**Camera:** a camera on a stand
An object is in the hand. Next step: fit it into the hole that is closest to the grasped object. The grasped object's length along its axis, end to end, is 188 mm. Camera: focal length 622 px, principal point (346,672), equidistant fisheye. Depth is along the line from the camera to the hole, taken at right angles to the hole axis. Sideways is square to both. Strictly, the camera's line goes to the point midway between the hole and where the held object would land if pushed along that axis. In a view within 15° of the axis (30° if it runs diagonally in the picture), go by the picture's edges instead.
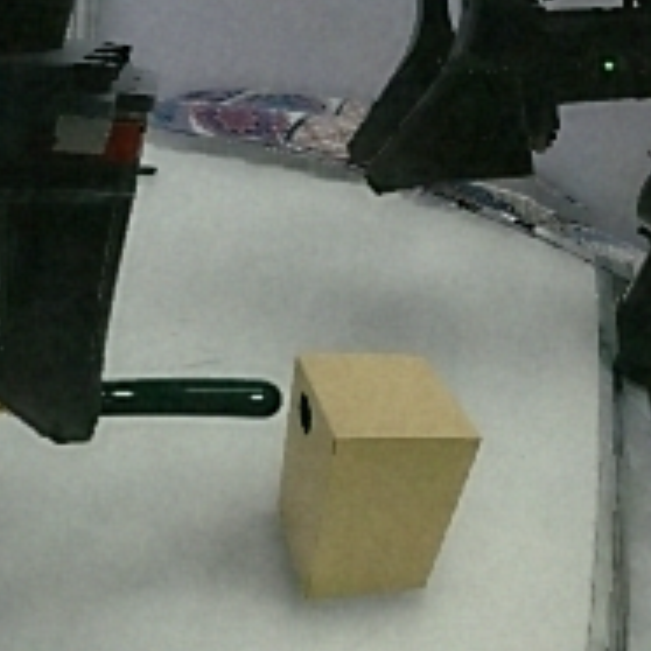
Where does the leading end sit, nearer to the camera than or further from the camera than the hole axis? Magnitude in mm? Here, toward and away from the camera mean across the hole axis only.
Unclear from this view: somewhere between 17.0 mm nearer and 2.0 mm further. I'd look again from closer, or from another side.
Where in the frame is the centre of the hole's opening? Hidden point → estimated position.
(304,413)
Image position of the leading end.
(281,399)
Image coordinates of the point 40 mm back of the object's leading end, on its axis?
(147,397)
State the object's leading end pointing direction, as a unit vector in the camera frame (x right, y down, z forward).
[0.93, -0.08, 0.36]
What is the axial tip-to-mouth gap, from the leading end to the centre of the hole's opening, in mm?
8.1 mm
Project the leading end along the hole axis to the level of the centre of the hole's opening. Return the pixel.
(307,399)
